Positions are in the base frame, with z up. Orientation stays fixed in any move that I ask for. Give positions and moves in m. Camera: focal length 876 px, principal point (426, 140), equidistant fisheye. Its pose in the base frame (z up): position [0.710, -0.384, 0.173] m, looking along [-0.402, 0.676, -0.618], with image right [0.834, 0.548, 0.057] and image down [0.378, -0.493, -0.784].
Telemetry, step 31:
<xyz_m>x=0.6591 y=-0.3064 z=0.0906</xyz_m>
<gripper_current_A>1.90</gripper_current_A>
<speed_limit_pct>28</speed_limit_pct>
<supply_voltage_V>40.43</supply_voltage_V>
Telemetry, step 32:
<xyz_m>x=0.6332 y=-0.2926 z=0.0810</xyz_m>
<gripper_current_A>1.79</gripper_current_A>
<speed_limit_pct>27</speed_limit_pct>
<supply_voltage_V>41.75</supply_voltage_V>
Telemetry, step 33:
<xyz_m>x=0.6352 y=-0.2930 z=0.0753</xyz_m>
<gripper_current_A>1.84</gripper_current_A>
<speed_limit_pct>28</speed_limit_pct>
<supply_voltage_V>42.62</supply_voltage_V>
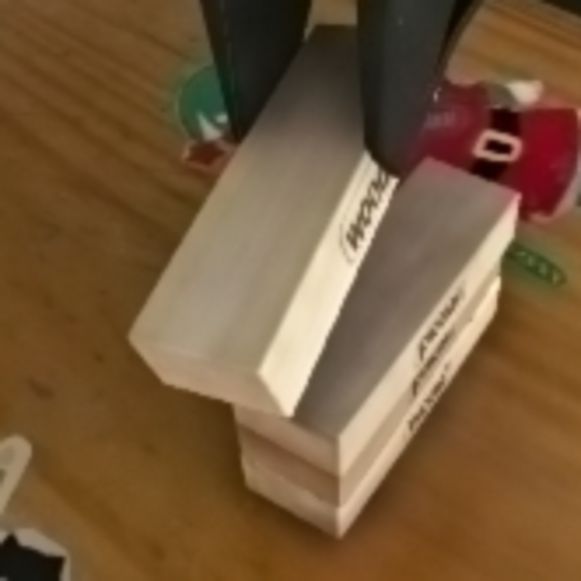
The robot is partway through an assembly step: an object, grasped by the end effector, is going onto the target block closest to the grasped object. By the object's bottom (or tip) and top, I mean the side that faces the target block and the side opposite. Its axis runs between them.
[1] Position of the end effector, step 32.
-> x=0.6332 y=-0.2926 z=0.0810
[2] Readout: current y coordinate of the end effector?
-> -0.2930
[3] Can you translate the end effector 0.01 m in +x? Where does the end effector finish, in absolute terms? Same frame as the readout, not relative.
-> x=0.6452 y=-0.2930 z=0.0753
